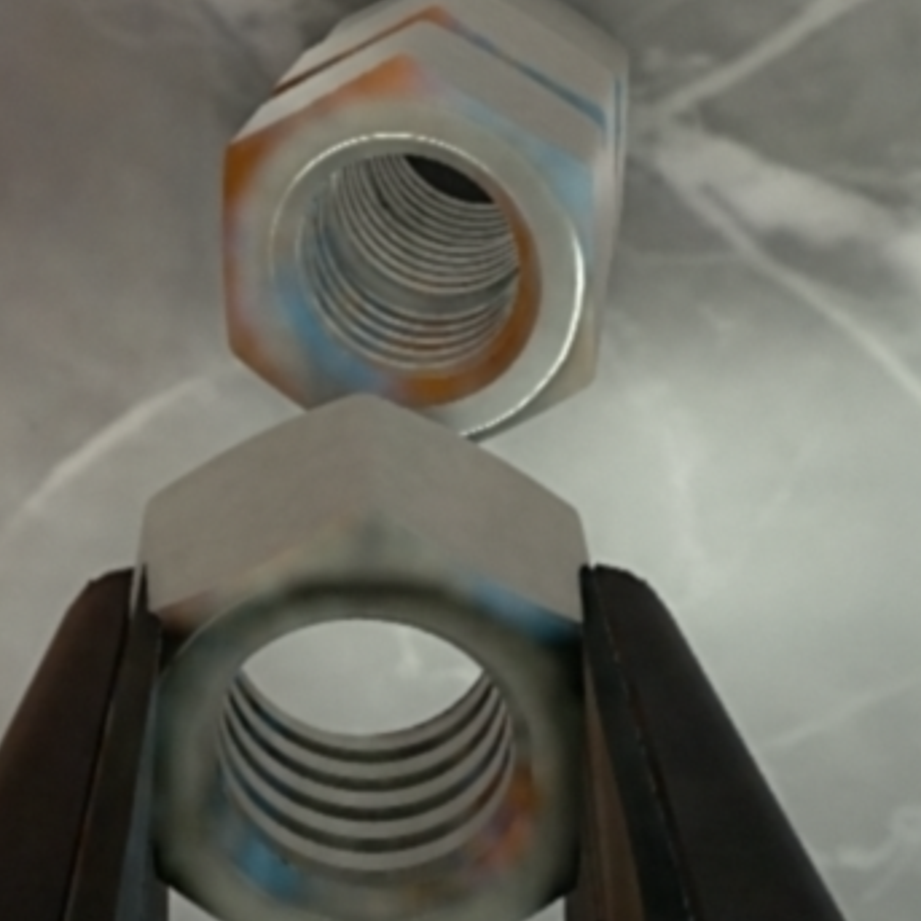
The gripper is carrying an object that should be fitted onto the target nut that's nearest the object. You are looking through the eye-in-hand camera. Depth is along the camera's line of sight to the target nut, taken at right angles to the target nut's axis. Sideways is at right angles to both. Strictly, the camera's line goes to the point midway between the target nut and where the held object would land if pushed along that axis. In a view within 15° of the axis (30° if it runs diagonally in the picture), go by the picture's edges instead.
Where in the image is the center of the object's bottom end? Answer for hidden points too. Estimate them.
(359, 600)
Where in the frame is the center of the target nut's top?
(398, 273)
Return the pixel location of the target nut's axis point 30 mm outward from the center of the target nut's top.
(285, 513)
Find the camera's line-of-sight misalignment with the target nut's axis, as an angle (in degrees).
24
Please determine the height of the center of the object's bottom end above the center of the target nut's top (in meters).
0.015
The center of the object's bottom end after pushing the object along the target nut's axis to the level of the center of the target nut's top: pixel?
(407, 467)
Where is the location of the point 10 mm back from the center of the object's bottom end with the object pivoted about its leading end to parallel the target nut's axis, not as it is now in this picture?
(320, 710)
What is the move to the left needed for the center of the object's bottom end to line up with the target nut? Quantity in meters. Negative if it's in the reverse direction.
0.005
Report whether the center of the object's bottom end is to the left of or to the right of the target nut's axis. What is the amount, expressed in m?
0.005 m right
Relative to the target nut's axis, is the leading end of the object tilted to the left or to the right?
left
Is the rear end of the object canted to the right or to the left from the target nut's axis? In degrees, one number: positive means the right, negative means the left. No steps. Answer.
14
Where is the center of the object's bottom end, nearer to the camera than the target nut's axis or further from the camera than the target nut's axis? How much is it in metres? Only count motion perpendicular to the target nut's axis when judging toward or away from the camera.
0.011 m further
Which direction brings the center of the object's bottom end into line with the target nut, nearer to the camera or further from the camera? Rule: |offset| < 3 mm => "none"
nearer
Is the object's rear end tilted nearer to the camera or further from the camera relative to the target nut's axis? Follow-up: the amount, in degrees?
2° further
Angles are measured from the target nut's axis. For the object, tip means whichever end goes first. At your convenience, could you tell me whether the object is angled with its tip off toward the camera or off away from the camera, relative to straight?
Toward
